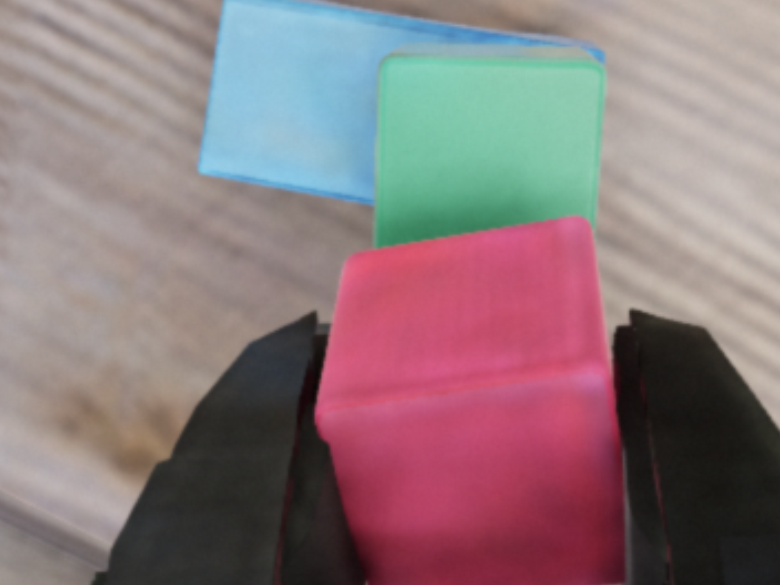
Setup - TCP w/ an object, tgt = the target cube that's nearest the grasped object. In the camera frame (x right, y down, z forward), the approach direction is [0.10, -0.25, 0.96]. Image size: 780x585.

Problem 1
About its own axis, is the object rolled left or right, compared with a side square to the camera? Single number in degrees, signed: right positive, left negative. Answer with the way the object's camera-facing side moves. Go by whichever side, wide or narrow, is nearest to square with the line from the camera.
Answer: -10.0
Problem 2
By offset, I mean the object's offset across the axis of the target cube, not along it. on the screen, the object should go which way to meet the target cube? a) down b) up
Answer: b
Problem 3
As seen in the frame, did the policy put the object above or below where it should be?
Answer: Below
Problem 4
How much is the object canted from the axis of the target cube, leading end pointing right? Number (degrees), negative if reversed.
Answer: -1.4
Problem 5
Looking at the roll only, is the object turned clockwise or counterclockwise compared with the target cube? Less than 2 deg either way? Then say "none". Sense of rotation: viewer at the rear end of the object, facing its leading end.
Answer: Counterclockwise
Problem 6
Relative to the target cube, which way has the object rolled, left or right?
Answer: Left
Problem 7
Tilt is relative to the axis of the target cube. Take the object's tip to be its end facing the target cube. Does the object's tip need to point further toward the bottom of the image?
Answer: Yes
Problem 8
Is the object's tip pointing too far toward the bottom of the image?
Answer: No
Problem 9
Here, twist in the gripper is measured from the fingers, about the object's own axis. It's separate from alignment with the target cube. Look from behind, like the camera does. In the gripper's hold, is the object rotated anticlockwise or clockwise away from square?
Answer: It's rotated anticlockwise by 6.1 degrees.
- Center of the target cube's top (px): (486, 171)
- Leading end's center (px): (484, 333)
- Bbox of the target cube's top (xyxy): [370, 52, 609, 288]
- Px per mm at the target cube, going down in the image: 7.7
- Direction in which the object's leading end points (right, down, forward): [0.07, -0.56, 0.83]
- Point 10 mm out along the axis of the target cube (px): (484, 184)
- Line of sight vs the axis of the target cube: 8.6 deg
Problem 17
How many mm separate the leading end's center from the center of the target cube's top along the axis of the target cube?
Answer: Unclear from nearly end-on: about 5 to 22 mm. A look from the side would help.
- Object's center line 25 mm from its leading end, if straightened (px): (478, 401)
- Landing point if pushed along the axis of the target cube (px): (486, 306)
